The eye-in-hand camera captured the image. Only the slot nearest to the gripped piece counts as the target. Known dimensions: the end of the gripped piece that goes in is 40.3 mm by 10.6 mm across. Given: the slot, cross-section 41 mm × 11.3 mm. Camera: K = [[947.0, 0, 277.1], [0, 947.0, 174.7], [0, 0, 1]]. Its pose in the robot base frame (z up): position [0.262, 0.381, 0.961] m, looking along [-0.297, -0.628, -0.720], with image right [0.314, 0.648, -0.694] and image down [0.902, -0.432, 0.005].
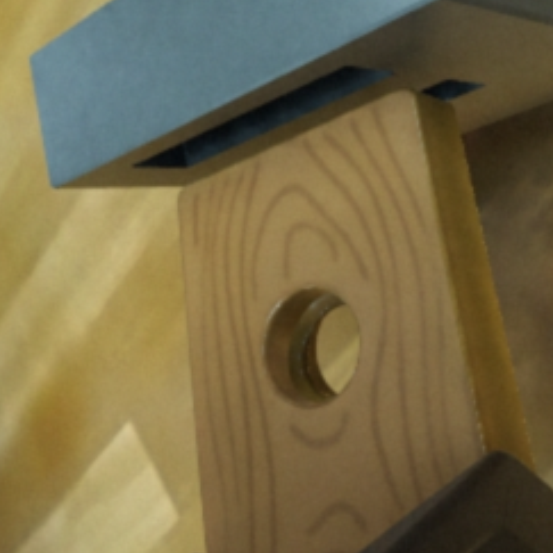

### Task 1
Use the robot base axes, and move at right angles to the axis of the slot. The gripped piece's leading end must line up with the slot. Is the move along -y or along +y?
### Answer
-y

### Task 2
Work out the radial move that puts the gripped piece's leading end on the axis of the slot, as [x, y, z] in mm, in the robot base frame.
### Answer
[-0.7, -4.5, 3.6]

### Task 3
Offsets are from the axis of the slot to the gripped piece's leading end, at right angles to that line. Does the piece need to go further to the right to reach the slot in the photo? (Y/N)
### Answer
N

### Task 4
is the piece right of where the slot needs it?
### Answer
yes

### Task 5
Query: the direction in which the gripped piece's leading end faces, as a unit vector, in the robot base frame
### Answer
[-0.98, 0.09, -0.18]

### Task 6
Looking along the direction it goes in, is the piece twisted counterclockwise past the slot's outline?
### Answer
No.

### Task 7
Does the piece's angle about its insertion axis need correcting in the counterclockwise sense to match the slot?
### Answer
Yes.

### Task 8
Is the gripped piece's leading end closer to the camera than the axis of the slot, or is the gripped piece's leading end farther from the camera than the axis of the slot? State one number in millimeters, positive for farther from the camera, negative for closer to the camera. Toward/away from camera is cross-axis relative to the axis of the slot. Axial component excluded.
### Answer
0

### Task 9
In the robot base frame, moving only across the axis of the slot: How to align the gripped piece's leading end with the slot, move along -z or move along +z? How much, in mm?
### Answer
4 mm +z

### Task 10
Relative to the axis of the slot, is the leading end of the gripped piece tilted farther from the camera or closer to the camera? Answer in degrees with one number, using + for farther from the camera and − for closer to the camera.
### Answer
10

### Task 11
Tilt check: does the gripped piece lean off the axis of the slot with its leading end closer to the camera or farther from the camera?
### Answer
Farther

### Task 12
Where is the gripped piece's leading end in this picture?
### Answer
x=303, y=142

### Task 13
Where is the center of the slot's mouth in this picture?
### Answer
x=254, y=123

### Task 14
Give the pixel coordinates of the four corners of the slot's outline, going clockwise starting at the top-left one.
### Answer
x=129, y=167, x=342, y=64, x=400, y=72, x=188, y=167

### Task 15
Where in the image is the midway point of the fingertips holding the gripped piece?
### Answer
x=353, y=533

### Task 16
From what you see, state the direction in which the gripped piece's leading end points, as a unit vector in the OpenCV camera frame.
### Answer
[-0.13, -0.92, 0.36]

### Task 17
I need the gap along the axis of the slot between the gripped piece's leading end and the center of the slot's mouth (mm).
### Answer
4

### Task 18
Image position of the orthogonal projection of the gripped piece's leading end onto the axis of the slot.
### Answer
x=260, y=152

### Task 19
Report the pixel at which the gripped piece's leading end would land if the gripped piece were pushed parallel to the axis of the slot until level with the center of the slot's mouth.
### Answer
x=296, y=113

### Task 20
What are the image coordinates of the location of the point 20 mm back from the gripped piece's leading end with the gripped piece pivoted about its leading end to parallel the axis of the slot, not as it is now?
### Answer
x=336, y=290
